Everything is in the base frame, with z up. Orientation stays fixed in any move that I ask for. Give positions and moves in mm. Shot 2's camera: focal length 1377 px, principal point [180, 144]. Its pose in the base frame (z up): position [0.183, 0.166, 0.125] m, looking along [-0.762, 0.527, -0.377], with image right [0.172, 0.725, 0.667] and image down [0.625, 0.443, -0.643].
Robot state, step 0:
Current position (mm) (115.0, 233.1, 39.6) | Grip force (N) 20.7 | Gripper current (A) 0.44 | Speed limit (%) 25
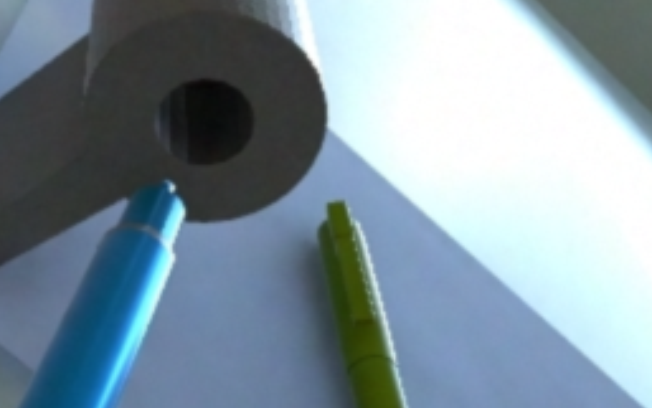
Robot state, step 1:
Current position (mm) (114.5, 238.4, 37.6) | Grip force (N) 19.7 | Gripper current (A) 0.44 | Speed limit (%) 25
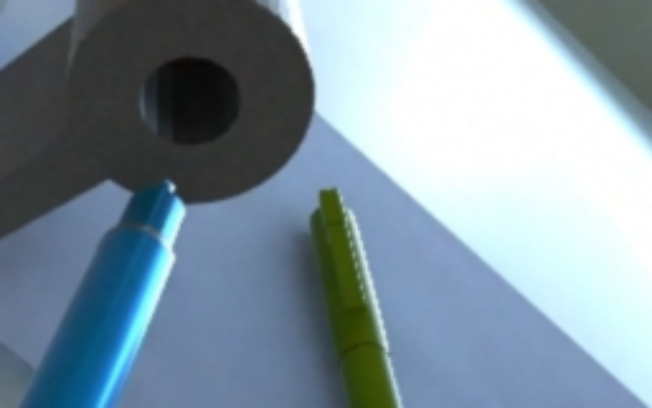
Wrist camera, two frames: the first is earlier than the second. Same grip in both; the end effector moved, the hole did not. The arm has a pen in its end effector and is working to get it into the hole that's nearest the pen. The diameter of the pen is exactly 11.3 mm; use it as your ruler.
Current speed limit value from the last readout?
25%

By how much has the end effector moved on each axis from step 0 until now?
(-0.5, 5.3, -2.0)

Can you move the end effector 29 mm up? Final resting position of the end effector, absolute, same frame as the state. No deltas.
(114.5, 238.4, 66.6)

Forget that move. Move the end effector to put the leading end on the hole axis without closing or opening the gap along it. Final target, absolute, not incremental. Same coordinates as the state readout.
(113.8, 235.3, 46.7)
